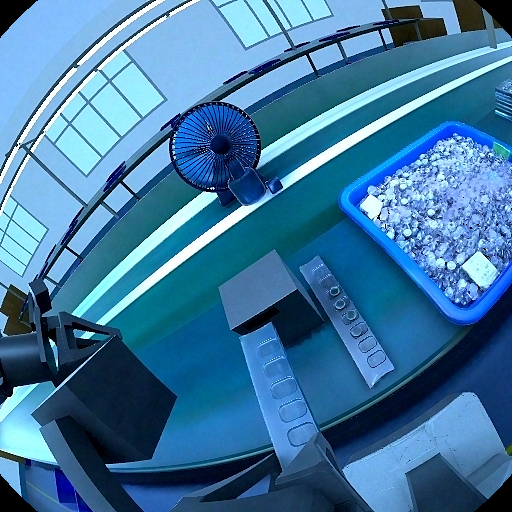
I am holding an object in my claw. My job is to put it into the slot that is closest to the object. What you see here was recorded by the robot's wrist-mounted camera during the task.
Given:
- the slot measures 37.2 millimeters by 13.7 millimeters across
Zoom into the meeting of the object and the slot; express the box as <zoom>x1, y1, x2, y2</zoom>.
<zoom>160, 270, 340, 450</zoom>
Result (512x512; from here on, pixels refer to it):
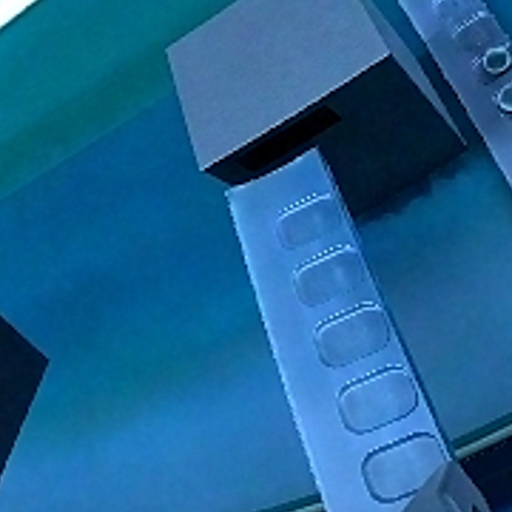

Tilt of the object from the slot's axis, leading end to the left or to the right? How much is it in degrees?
right, 1°

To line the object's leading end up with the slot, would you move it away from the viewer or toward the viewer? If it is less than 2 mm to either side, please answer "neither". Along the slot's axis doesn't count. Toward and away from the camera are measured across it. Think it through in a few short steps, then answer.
Leading end at [276, 175], slot at [288, 140]
Gap along the axis ≈ 11.1 mm
Pushed straight in, it lands at [266, 149]
Its miss has a component of 0.4 px away from the viewer
Scale that way ≈ 1.5 px/mm
Offset = 0.4 / 1.5 = 0.3 mm
Final answer: neither

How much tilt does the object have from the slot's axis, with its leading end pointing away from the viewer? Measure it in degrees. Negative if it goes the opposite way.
+8

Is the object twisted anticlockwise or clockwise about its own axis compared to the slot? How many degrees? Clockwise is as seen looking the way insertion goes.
clockwise, 10°

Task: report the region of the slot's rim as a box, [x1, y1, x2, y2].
[233, 104, 342, 172]

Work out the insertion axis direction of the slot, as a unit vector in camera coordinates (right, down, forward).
[-0.30, -0.63, 0.72]

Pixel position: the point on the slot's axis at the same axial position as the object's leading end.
[298, 166]

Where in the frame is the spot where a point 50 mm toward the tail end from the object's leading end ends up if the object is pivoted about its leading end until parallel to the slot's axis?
[328, 311]
